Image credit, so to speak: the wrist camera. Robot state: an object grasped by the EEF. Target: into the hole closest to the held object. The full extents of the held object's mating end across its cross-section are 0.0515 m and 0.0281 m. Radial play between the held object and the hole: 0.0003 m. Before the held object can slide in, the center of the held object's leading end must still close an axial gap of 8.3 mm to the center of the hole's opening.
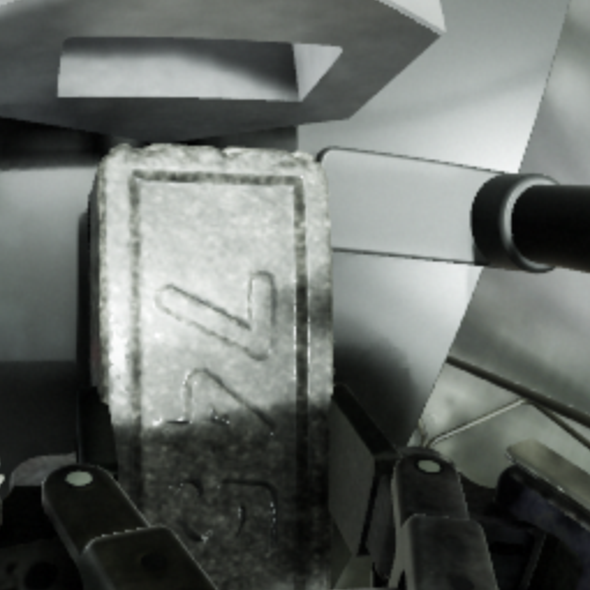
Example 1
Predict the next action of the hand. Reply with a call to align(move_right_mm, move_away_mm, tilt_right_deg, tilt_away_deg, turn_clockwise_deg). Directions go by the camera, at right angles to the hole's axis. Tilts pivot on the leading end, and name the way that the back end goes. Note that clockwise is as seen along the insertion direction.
align(0.0, -31.7, 1, 0, 0)
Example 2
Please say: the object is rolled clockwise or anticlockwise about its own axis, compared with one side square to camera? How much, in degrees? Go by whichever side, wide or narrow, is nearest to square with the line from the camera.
Clockwise, 12°
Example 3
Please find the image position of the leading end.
(201, 157)
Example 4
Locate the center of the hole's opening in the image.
(194, 70)
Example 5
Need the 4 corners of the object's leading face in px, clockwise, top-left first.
(109, 137), (311, 143), (276, 175), (100, 172)
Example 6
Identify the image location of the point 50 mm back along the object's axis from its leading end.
(209, 378)
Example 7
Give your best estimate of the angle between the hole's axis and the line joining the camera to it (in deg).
67°
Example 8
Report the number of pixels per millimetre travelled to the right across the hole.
5.2
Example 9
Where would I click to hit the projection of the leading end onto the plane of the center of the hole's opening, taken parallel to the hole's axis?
(199, 123)
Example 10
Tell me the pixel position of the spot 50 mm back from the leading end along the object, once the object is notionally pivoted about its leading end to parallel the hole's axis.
(212, 378)
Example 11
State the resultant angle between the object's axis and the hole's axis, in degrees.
1°
